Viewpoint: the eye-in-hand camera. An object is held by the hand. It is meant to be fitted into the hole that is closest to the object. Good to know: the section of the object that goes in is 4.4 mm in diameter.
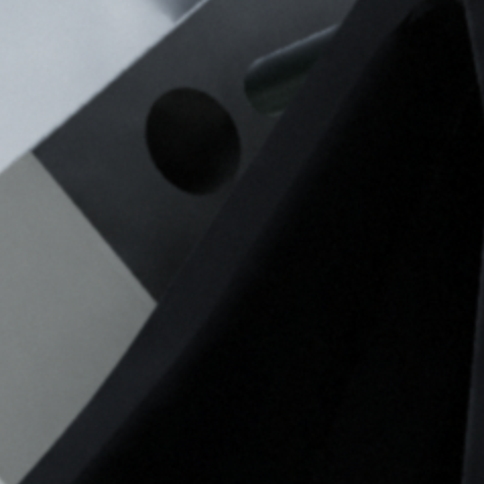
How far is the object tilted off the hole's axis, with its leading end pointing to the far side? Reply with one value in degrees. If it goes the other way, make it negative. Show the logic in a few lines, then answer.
If it were straight, the object would be seen about 46° from end-on
It's seen about 35° from end-on
Its rear end leans 46 - 35 = 11° to the near side, so its leading end points to the far side
So: 11
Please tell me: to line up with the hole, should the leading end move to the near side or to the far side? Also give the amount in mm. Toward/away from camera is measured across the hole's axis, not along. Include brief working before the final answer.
Leading end at [262, 89], hole at [194, 140]
Gap along the axis ≈ 4.9 mm
Pushed straight in, it lands at [224, 117]
Its miss has a component of 37.3 px to the far side
Scale that way ≈ 10.28 px/mm
Offset = 37.3 / 10.28 = 3.6 mm
So: 3.6 mm to the near side
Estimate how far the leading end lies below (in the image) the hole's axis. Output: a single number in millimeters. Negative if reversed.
0.0
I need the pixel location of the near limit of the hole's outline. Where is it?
[156, 168]
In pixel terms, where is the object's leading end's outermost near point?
[241, 103]
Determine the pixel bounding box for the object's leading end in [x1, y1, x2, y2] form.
[237, 60, 286, 118]
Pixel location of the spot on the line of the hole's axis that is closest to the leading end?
[233, 111]
